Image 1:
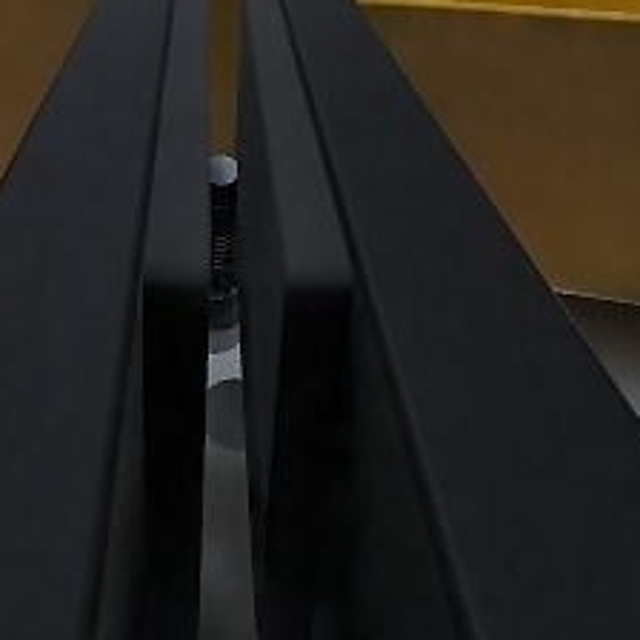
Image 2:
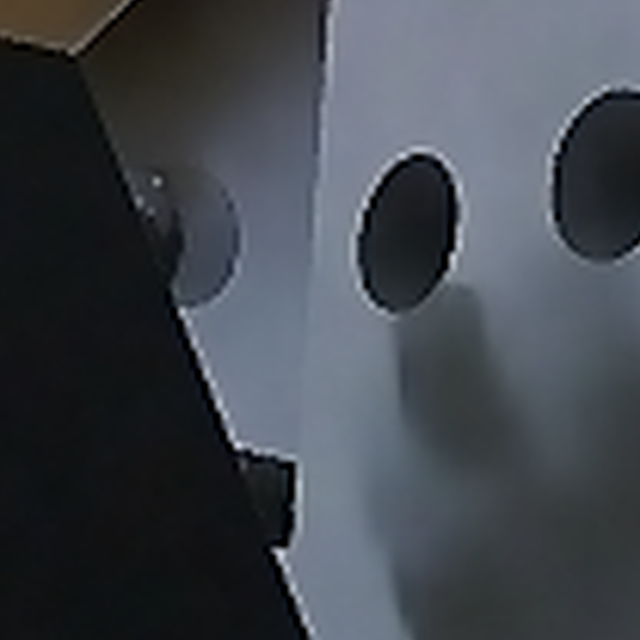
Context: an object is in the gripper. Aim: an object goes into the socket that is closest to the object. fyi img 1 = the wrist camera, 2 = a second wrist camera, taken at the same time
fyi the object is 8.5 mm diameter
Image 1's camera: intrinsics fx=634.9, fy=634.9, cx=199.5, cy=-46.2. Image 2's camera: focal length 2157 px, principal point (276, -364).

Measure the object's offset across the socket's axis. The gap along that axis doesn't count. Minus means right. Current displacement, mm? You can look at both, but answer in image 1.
3.4 mm
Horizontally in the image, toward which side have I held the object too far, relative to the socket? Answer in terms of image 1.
The left.
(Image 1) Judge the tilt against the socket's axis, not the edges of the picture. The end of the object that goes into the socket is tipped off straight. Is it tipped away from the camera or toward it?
away
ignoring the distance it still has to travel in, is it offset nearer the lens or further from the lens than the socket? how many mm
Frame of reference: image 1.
nearer the lens, 2.1 mm
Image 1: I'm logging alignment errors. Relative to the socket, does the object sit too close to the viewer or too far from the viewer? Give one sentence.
It sits too close to the viewer.
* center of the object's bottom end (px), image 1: (213, 319)
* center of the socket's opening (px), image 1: (238, 412)
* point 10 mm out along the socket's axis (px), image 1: (240, 344)
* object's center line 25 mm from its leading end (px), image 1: (220, 176)
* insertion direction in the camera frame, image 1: [-0.01, 0.98, 0.19]
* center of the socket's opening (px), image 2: (407, 232)
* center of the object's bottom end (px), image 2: (192, 235)
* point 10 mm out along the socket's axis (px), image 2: (284, 195)
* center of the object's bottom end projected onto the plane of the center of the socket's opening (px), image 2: (384, 290)
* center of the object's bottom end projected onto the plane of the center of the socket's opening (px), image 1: (211, 426)
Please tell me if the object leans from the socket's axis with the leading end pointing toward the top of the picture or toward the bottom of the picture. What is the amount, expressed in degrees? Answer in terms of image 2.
up, 12 deg
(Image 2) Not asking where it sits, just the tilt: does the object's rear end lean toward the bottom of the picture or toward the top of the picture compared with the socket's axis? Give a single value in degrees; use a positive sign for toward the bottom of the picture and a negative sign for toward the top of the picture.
12
